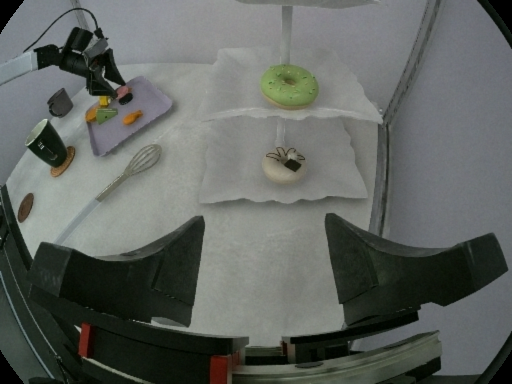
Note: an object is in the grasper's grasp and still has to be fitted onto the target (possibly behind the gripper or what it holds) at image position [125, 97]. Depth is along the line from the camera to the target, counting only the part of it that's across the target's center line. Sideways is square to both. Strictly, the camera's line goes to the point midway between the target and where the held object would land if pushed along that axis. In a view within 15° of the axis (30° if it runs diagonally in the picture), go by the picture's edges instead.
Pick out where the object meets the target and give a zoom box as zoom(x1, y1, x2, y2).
zoom(70, 50, 170, 150)
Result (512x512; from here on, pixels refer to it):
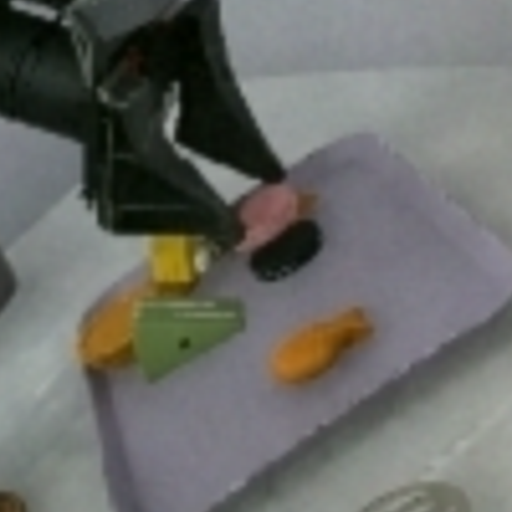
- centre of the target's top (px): (282, 242)
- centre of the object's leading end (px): (266, 223)
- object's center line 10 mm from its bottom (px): (258, 211)
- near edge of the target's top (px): (289, 256)
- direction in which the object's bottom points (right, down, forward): [0.05, 0.39, 0.92]

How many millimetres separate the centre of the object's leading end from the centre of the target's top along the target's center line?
Hard to tell at this size: about 0 to 60 mm. A closer look would settle it.
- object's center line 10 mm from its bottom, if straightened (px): (259, 210)
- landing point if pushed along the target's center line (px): (276, 242)

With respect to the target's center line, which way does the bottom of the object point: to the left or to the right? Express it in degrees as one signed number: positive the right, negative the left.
+5

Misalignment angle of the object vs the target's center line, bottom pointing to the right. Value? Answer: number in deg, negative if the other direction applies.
+5

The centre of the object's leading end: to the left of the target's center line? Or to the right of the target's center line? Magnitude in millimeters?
Can't tell exactly from this view: probably between 8 mm left and 4 mm right. A closer look or another angle would help.
